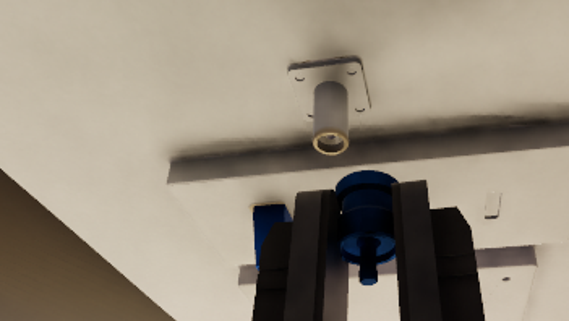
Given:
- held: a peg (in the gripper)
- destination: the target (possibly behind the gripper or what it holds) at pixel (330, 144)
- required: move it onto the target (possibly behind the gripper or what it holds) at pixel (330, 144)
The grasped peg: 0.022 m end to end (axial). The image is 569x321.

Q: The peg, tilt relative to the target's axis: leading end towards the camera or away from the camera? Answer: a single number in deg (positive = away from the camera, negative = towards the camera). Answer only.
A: 1

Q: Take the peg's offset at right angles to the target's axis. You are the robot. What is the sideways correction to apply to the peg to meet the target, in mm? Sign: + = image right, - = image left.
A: -8.4 mm

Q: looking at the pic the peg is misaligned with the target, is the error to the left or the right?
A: to the right
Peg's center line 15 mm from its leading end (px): [369, 250]
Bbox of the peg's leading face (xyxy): [334, 168, 401, 207]
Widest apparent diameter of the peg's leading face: 67 px
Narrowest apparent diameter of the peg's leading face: 38 px
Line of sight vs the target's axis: 50°

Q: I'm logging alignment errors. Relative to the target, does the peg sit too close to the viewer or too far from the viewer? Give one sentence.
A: It sits too close to the viewer.

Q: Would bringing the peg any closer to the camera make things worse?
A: Yes
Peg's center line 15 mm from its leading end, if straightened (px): [369, 251]
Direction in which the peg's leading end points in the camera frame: [0.00, -0.87, 0.50]
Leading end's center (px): [368, 188]
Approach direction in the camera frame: [0.00, -0.87, 0.49]
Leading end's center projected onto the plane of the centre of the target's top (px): [367, 138]
